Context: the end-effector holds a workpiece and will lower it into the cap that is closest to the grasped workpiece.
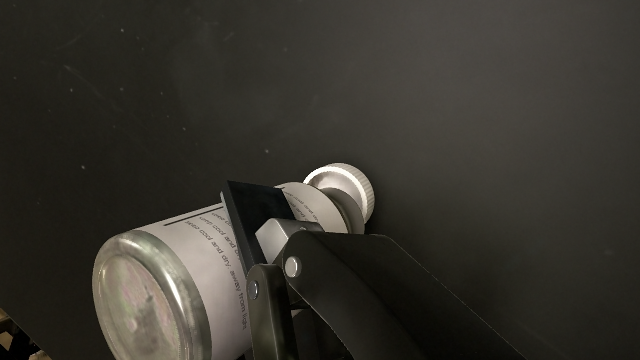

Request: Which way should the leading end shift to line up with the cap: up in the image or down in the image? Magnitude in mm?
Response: 4.7 mm up
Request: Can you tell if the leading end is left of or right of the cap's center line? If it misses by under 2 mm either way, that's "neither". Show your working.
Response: Leading end at [333, 221], cap at [331, 202]
Gap along the axis ≈ 16.6 mm
Pushed straight in, it lands at [345, 213]
Its miss has a component of 13.7 px right
Scale that way ≈ 1.75 px/mm
Offset = 13.7 / 1.75 = 7.8 mm
Final answer: Right
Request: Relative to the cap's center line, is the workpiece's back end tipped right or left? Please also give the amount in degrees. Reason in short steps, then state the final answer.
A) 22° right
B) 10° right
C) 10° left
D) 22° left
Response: Leading end at [333, 221]
50 mm back along its center line: [265, 255]
If it were straight, that would be at [283, 257]
The difference has a component of 19.3 px left
At about 2.26 px/mm, that's 19.3 / 2.26 = 8.5 mm
Its back end leans asin(8.5 / 50) = 10° that way, so its leading end points right
Final answer: C
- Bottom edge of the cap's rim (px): [331, 234]
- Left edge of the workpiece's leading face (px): [304, 215]
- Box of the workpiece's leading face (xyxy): [305, 187, 364, 255]
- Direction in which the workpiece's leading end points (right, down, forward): [0.56, -0.18, 0.81]
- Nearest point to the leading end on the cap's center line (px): [318, 210]
